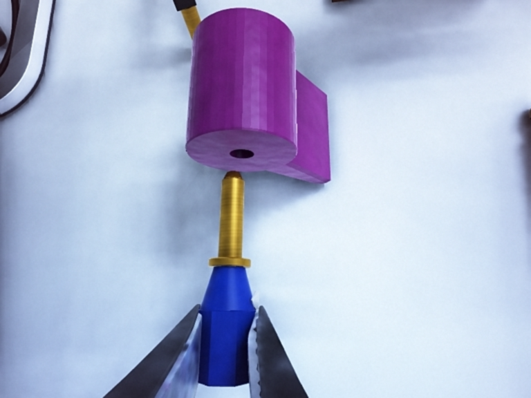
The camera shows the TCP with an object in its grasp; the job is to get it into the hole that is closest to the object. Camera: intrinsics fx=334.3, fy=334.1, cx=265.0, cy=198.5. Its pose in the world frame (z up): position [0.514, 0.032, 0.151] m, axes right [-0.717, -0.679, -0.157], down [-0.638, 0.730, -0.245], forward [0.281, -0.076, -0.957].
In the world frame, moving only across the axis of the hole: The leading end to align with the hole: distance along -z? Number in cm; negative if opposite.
-0.10
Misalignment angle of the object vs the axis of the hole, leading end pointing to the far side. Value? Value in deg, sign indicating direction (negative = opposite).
1.5
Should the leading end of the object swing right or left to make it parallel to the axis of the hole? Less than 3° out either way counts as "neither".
neither
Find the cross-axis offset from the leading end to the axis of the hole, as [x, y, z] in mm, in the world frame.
[-2.3, -2.1, 1.0]
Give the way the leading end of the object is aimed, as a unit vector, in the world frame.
[0.68, -0.73, -0.03]
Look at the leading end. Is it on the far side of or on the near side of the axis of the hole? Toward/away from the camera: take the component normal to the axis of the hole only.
Far side
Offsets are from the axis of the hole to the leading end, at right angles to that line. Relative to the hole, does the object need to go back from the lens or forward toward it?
Forward toward the lens, 1.7 mm.
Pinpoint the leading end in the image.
(233, 172)
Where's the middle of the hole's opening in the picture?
(241, 154)
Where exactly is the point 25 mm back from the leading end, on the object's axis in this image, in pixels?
(230, 243)
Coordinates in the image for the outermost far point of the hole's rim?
(241, 158)
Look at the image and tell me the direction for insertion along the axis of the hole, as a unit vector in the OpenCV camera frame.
[0.00, -0.97, 0.25]
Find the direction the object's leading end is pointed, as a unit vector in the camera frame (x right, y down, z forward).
[0.01, -0.96, 0.27]
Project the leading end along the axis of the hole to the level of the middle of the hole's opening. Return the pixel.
(233, 155)
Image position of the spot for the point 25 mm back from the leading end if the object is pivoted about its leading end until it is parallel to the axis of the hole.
(231, 243)
